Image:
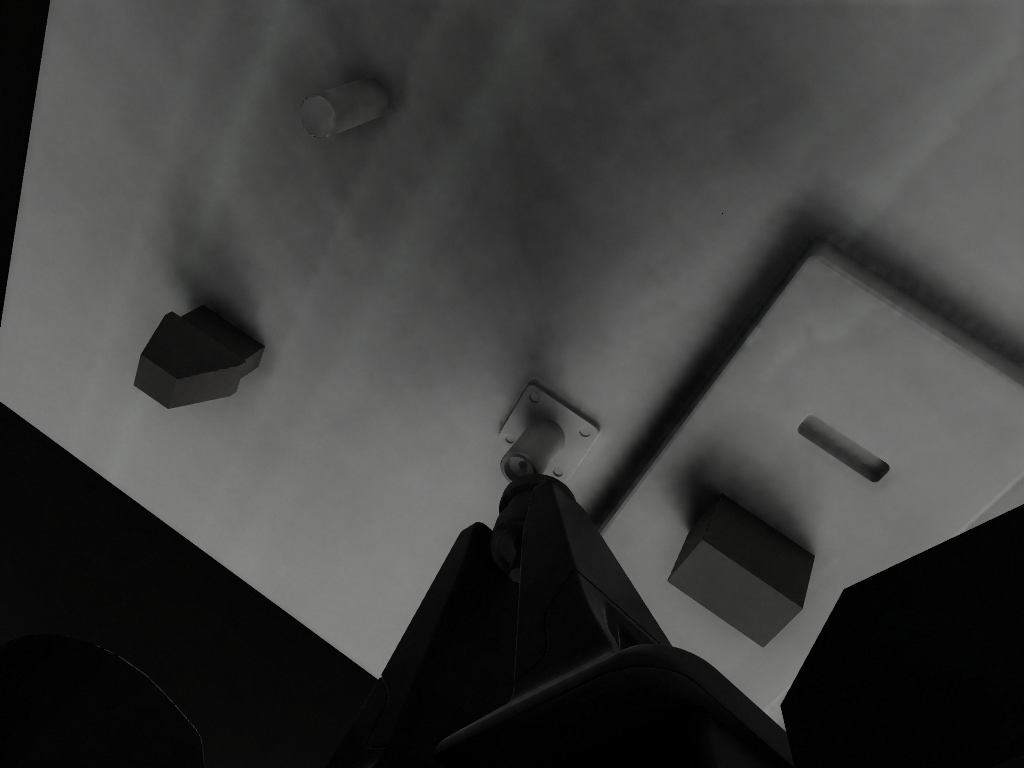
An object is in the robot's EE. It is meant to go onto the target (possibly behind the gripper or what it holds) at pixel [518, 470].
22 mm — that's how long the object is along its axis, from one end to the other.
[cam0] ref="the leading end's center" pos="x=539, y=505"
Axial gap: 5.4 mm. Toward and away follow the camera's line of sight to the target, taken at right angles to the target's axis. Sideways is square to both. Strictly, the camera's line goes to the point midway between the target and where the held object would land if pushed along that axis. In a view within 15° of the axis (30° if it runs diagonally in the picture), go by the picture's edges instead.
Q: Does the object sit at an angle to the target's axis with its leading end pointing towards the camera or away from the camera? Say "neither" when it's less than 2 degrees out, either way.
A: away
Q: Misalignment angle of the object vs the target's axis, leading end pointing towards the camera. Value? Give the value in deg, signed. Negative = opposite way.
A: -8
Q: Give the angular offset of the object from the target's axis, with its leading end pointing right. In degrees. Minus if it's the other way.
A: -10
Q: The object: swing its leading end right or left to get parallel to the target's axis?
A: right
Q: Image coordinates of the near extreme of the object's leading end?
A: x=558, y=478
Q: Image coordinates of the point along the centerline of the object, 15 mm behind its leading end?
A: x=525, y=551
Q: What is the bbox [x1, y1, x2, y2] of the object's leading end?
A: [501, 472, 577, 537]
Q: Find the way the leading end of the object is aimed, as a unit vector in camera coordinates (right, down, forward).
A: [0.19, -0.43, 0.88]
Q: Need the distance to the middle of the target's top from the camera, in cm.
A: 19.0 cm
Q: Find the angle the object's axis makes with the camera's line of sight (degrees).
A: 34
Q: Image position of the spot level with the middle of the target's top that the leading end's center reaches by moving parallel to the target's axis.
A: x=549, y=490
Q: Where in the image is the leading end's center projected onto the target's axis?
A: x=507, y=484
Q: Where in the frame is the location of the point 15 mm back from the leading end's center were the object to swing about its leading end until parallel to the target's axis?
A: x=508, y=549
